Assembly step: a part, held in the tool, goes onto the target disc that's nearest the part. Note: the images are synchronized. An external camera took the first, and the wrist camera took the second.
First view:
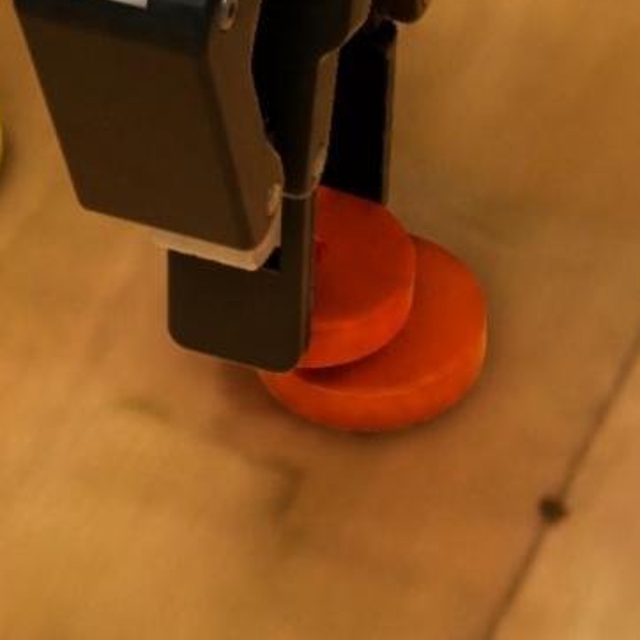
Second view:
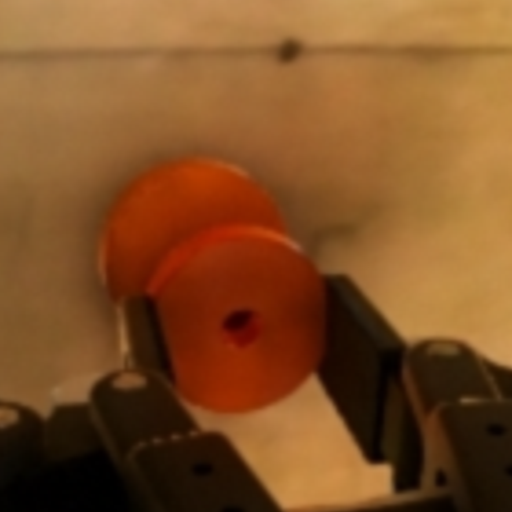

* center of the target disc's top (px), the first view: (368, 307)
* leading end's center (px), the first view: (297, 293)
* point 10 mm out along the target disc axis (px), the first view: (367, 263)
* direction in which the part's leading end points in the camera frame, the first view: [-0.09, 0.76, 0.65]
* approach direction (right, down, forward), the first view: [0.01, 0.71, 0.71]
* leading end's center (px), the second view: (233, 312)
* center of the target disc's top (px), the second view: (199, 260)
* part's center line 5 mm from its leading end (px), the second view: (238, 321)
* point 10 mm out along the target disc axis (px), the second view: (213, 278)
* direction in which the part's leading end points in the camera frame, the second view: [-0.02, -0.20, 0.98]
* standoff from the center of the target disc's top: 0.50 cm
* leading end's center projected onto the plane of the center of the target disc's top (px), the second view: (225, 302)
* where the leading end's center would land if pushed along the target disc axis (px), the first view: (298, 315)
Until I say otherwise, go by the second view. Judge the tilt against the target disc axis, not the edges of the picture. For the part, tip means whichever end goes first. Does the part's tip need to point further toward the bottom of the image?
No
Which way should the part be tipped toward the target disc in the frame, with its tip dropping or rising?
rising
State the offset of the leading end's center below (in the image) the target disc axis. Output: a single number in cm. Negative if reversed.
0.95
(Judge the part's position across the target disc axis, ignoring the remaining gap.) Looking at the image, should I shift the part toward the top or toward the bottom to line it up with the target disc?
Shift it toward the top of the image.
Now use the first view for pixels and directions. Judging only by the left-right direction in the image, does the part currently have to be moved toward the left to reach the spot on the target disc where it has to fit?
No
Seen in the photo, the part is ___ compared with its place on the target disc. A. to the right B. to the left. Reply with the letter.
B
